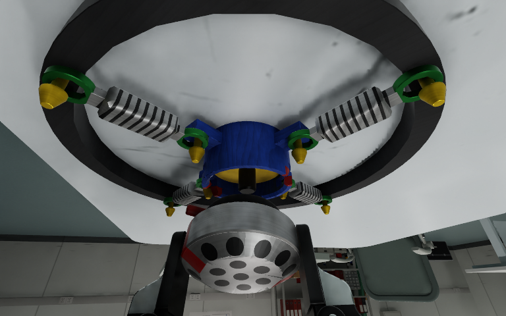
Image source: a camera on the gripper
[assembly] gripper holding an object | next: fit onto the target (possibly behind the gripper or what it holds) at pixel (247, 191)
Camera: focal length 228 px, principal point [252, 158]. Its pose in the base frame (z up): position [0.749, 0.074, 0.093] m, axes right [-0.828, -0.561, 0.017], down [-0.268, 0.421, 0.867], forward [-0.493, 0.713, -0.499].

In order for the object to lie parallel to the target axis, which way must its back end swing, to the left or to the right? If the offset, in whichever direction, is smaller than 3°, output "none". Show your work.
Leading end at [243, 218]
30 mm back along its center line: [241, 266]
If it were straight, that would be at [242, 272]
The difference has a component of 1.2 px to the left
At about 1.85 px/mm, that's 1.2 / 1.85 = 0.6 mm
Its back end leans asin(0.6 / 30) = 1° that way, so its leading end points to the right
Answer: none
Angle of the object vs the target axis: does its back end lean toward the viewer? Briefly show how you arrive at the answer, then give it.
If it were straight, the object would be seen about 75° from end-on
It's seen about 54° from end-on
Its back end leans 75 - 54 = 21° toward the viewer, so its leading end points away from the viewer
Answer: Yes
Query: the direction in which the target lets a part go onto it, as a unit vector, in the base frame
[0.00, 0.00, -1.00]
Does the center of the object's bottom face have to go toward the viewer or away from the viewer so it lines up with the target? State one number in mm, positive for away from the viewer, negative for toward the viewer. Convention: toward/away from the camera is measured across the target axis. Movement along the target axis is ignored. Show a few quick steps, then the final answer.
Leading end at [243, 218], target at [247, 191]
Gap along the axis ≈ 18.3 mm
Pushed straight on, it lands at [243, 191]
Its miss has a component of 0.1 px toward the viewer
Scale that way ≈ 0.56 px/mm
Offset = 0.1 / 0.56 = 0.2 mm
Answer: 0.2
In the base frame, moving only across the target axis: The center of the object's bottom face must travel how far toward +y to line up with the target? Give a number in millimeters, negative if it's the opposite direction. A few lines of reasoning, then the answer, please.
Move to the right ≈ 2.7 mm, along [-0.84, -0.54, 0.00]
Move away from the viewer ≈ 0.2 mm, along [-0.54, 0.84, 0.00]
y: 2.7 × -0.54 + 0.2 × 0.84 = -1.3 mm
Answer: -1.3
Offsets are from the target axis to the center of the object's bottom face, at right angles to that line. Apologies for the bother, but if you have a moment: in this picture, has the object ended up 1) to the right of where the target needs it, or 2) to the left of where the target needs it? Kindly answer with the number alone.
2
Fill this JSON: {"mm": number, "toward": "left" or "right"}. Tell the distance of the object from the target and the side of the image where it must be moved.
{"mm": 2.7, "toward": "right"}
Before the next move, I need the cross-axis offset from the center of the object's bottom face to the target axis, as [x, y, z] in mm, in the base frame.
[-2.3, -1.3, 0.0]
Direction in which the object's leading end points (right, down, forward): [-0.01, -0.62, 0.78]
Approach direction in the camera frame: [-0.02, -0.87, 0.50]
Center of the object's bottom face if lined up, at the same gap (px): [247, 218]
